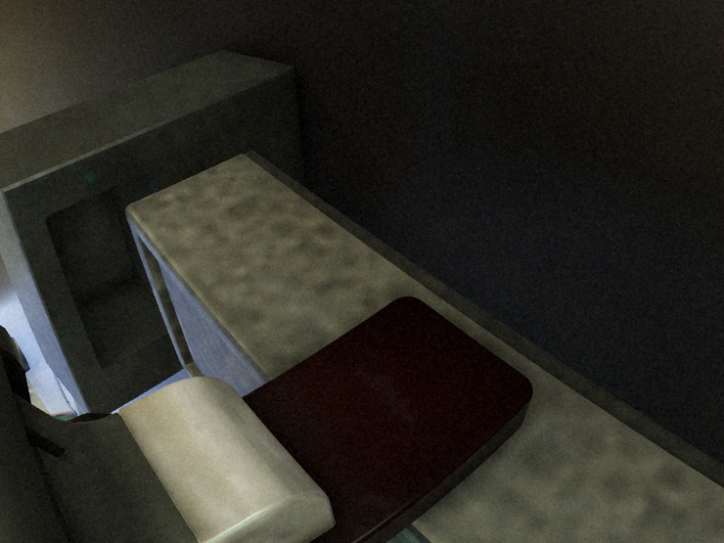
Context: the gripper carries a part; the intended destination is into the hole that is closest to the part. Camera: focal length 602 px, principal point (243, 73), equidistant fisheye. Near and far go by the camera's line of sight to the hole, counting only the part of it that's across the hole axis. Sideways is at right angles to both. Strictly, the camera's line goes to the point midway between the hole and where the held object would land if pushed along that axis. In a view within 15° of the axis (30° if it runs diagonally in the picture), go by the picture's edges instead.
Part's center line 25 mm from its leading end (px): (276, 334)
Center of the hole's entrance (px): (124, 276)
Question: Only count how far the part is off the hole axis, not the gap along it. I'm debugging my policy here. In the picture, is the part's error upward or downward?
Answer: Upward
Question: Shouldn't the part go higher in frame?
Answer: No
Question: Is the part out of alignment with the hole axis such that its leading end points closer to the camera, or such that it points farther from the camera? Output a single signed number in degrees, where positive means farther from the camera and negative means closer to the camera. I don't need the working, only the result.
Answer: 0.7
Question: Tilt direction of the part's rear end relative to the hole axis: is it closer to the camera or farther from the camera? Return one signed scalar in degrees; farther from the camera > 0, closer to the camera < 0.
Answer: -0.7
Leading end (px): (210, 264)
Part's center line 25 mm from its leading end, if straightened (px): (292, 316)
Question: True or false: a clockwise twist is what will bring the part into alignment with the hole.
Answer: True
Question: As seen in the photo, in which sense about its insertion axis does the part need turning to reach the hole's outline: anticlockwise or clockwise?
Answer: clockwise
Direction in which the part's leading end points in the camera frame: [-0.53, -0.29, 0.80]
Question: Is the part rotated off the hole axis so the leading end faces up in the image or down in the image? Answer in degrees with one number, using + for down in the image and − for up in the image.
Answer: -10.2
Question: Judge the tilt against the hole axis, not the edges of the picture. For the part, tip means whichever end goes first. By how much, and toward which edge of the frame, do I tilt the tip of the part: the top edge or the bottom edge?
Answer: 10.2° toward the bottom edge
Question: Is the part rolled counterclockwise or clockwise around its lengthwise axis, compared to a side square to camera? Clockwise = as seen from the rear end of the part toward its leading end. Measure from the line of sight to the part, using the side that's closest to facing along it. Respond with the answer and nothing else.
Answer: Clockwise
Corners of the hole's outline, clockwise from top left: (43, 217), (153, 167), (189, 320), (100, 372)
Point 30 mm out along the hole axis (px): (191, 332)
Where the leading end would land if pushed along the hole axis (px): (135, 214)
